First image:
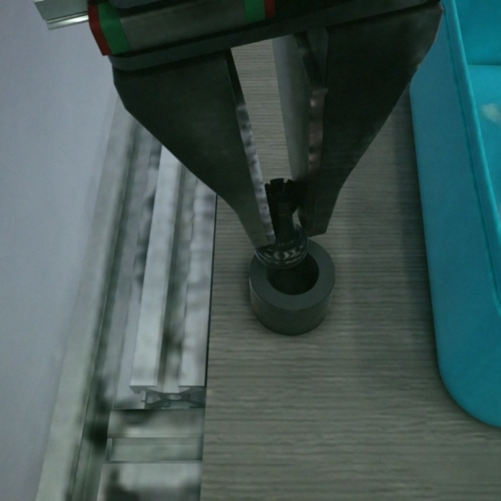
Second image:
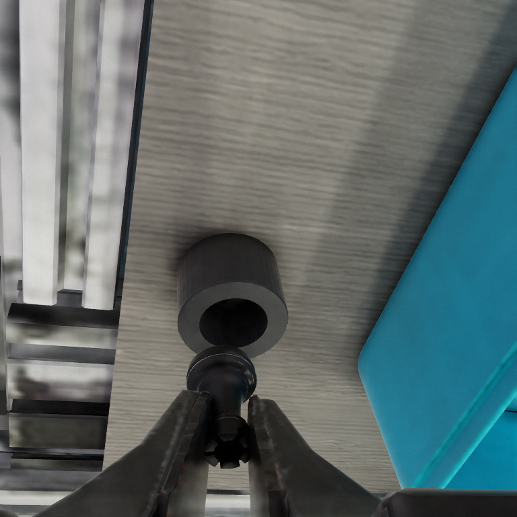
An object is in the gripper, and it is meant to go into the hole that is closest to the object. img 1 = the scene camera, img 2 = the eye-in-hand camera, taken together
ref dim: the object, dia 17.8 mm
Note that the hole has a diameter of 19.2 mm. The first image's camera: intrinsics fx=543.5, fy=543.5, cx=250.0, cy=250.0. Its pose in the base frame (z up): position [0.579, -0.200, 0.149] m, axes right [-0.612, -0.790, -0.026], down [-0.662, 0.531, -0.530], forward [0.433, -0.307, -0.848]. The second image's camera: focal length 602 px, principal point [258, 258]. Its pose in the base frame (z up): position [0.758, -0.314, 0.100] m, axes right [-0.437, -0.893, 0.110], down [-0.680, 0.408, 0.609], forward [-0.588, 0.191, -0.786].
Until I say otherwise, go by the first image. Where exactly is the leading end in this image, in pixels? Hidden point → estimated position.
[280, 249]

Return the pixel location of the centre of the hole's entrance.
[292, 271]

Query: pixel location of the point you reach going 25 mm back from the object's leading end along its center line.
[281, 195]

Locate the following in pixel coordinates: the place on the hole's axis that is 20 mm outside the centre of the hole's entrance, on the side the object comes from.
[294, 240]

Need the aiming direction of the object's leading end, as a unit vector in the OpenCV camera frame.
[0.04, 0.64, 0.76]

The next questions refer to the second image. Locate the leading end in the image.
[220, 370]

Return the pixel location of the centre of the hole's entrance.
[233, 324]

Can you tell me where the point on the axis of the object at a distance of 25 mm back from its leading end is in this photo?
[228, 444]

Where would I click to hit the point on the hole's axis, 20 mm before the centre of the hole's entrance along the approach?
[239, 378]

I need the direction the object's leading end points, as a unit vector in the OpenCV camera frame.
[-0.12, -0.49, 0.86]

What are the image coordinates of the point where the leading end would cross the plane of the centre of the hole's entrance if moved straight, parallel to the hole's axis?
[216, 326]

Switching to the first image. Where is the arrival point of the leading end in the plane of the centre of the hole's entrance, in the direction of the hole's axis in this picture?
[279, 274]

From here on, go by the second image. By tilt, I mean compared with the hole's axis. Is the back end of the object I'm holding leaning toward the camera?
Yes.

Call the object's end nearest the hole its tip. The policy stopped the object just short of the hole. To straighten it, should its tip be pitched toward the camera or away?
Its tip should be pitched toward the camera.

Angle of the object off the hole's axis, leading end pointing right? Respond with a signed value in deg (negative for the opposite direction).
-1.1

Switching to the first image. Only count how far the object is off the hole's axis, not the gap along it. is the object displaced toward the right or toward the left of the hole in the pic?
toward the left

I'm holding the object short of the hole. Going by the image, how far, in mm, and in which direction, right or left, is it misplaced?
4 mm, left
